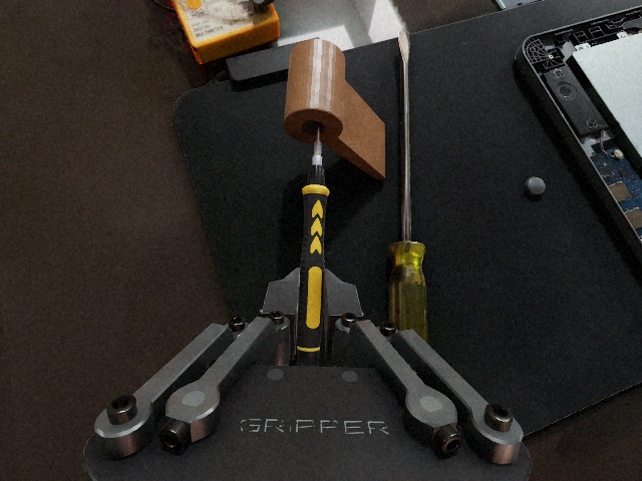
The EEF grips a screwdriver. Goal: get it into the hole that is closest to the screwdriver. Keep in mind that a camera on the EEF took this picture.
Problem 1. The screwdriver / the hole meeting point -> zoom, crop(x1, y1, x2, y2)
crop(270, 100, 380, 210)
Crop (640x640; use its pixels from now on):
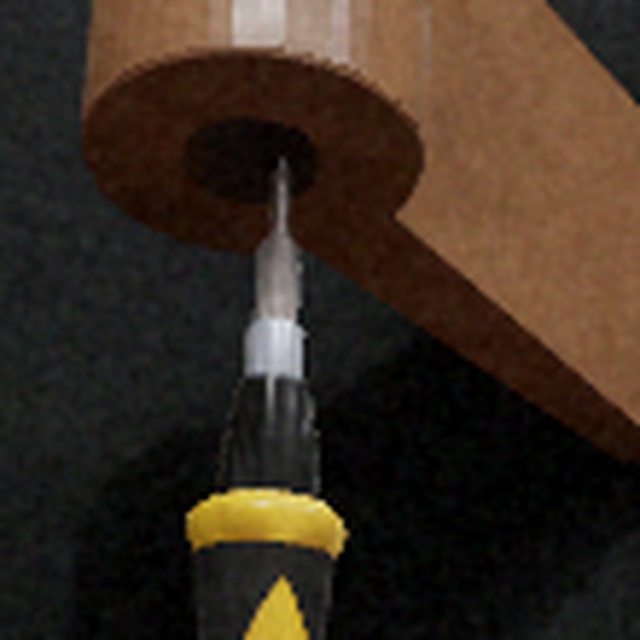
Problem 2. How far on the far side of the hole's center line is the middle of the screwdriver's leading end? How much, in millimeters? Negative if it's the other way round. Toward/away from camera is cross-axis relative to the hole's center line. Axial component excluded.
-3
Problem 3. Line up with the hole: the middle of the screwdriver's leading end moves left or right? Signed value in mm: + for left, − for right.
3
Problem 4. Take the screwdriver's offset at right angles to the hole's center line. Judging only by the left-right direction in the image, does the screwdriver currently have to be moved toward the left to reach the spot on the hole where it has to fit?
Yes
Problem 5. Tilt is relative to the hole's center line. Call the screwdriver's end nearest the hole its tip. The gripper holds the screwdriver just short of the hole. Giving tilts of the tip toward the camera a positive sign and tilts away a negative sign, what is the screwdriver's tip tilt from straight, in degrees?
+11.6°
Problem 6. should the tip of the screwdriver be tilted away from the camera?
yes
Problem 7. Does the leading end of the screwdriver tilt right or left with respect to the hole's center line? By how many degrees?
Left, 0.7°
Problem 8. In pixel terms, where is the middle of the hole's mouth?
(252, 161)
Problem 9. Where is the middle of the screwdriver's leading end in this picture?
(283, 156)
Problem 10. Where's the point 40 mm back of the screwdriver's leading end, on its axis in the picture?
(264, 573)
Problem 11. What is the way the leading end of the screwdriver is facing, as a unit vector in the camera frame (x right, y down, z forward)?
[0.04, -1.00, 0.08]
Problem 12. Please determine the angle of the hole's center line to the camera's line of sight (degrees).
55.9°
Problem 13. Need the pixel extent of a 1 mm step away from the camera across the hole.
6.2
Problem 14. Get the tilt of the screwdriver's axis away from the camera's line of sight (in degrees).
67.3°
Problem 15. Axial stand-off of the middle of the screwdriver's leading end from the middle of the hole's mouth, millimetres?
1 mm
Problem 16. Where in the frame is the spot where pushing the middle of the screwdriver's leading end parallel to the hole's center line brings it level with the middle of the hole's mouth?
(283, 148)
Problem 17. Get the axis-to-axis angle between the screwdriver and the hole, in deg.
11.6°
